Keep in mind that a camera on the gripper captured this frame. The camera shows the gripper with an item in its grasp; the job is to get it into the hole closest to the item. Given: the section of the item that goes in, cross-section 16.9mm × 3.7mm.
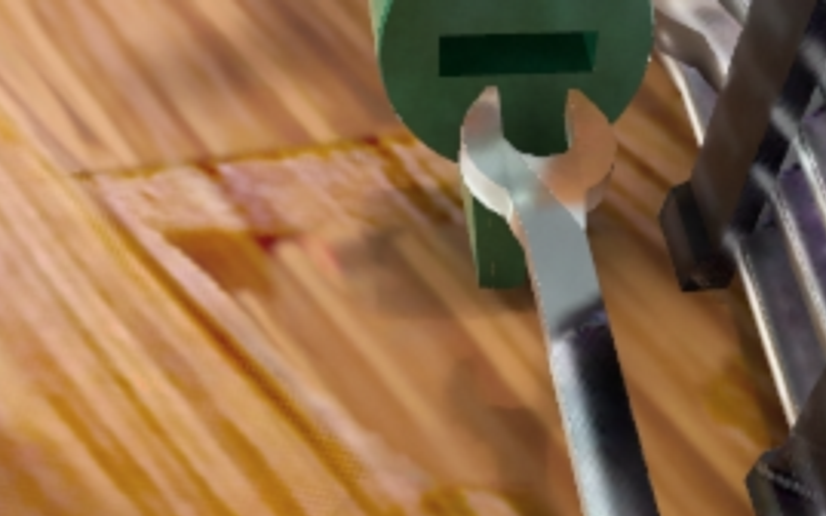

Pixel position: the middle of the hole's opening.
(518, 54)

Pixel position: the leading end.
(527, 99)

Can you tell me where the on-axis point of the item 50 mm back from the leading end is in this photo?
(611, 479)

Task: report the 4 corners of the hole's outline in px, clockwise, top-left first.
(439, 35), (598, 31), (593, 72), (438, 77)

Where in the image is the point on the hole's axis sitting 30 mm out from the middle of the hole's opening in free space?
(560, 239)

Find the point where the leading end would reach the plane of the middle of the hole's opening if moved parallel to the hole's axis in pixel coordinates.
(516, 53)

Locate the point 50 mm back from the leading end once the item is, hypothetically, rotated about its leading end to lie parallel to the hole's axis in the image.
(606, 449)

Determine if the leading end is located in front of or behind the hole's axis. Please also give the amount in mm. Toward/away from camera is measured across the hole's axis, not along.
0 mm

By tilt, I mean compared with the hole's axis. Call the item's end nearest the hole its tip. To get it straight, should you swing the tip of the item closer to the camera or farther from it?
farther

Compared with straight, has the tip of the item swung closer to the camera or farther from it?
closer
